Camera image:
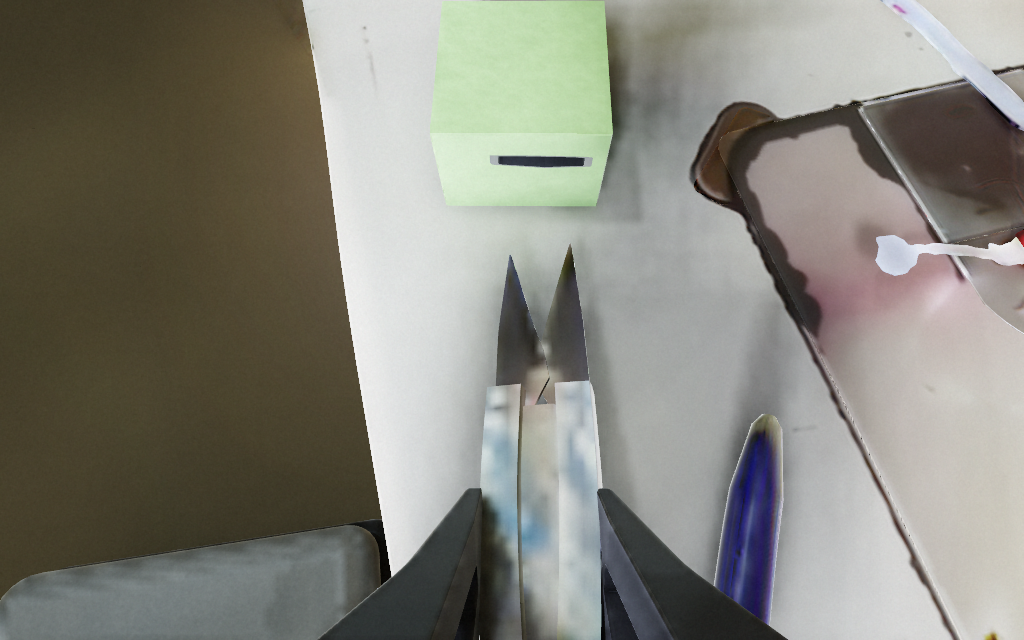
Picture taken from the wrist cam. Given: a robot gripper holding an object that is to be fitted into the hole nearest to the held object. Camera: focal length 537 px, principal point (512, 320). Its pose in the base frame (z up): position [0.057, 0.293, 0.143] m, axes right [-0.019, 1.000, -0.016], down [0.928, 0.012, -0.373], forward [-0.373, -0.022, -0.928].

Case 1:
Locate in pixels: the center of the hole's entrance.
(540, 161)

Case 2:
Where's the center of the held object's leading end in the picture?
(540, 249)

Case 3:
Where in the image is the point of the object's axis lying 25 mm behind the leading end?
(541, 330)

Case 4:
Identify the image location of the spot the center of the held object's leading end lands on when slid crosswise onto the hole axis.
(541, 239)

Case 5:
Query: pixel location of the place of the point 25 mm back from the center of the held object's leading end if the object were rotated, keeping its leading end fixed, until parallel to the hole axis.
(540, 336)

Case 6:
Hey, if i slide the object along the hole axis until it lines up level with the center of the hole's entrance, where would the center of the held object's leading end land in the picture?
(540, 173)

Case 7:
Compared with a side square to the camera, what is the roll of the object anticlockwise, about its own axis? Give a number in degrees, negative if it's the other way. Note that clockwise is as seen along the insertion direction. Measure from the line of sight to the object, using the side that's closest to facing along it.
10.7

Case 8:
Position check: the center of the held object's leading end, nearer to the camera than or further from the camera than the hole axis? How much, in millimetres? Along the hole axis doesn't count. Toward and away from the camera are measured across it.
5.3 mm further

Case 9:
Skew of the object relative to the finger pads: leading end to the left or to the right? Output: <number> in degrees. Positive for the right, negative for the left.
0.7

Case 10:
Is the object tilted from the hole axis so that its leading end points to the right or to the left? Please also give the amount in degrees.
0.7° left

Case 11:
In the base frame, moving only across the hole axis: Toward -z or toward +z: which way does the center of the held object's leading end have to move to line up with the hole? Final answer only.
+z

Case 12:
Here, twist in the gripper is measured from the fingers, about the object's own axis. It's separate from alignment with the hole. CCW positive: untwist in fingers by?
-12.7°

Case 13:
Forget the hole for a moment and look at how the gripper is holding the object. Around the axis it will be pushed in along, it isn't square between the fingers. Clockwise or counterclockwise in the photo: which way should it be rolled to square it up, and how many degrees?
clockwise, 12.7 degrees

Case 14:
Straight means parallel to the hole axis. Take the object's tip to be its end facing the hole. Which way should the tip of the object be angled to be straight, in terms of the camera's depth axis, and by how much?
Toward the camera, 8.9°

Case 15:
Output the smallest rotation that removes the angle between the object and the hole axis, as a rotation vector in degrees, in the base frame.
[0, 9, 0]

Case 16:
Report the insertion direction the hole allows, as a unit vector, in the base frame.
[-1.00, 0.00, 0.00]

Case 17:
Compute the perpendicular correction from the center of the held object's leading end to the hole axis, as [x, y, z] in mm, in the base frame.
[0.0, 0.0, 5.3]

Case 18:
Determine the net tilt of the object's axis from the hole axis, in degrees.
8.9
